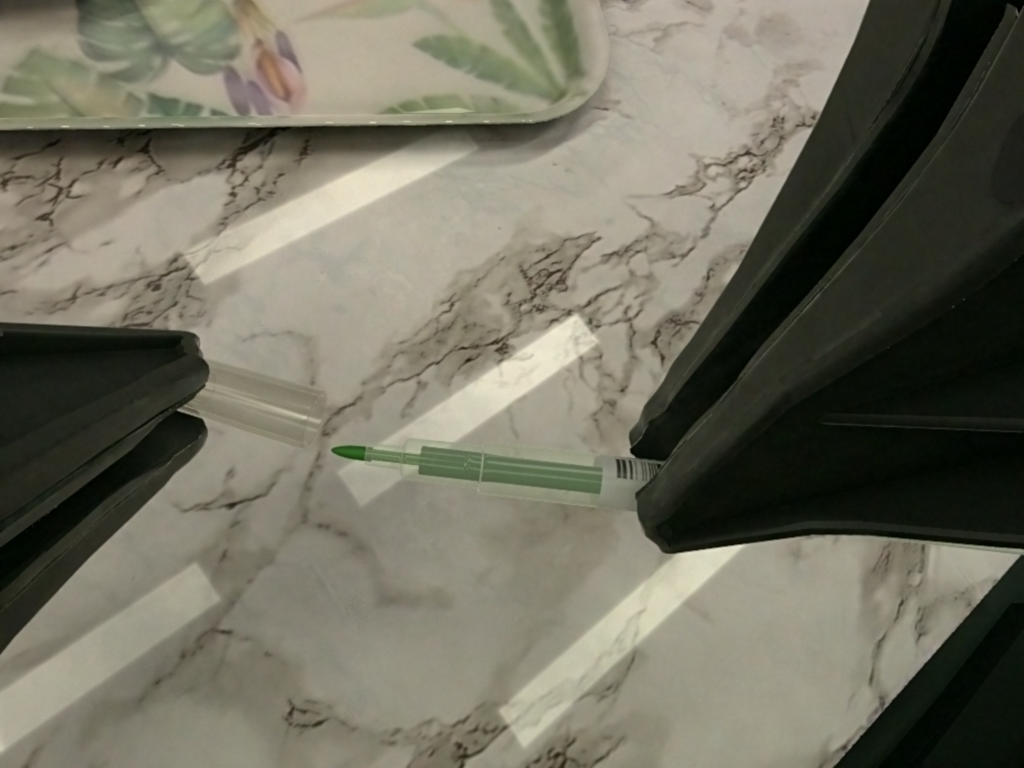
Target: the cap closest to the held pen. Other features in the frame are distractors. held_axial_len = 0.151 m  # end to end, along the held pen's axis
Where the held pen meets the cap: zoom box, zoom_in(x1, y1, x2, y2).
zoom_in(250, 370, 460, 580)
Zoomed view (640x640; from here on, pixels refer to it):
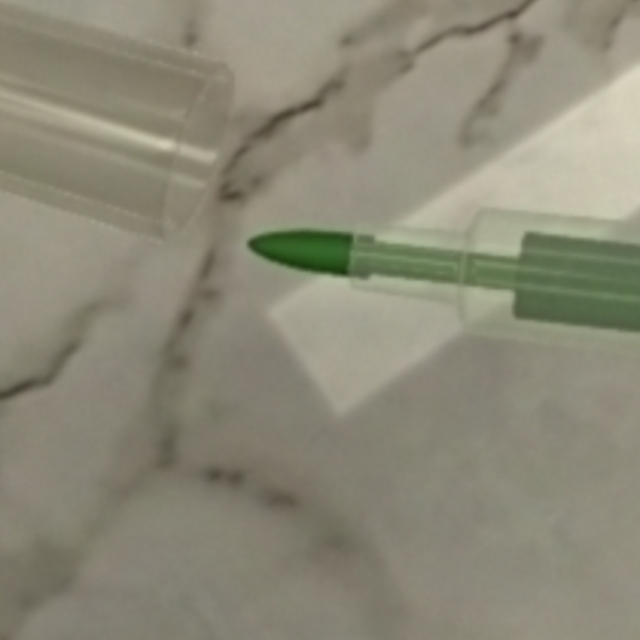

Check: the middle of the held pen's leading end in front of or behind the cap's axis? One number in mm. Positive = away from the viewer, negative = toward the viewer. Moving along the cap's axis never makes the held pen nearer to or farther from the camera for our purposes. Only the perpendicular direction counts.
8

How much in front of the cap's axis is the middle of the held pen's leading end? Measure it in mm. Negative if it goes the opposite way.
-8

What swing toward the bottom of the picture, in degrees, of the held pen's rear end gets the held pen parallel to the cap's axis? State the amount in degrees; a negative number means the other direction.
10

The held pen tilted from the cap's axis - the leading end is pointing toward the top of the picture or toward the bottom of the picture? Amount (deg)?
Down, 10 deg
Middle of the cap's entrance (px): (199, 153)
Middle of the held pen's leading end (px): (246, 243)
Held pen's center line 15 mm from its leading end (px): (502, 272)
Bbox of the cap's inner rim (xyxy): [168, 79, 228, 228]
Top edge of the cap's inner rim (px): (223, 79)
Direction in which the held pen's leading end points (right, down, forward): [-0.99, -0.12, -0.08]
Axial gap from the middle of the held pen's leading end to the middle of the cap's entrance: 2 mm
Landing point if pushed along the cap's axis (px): (207, 232)
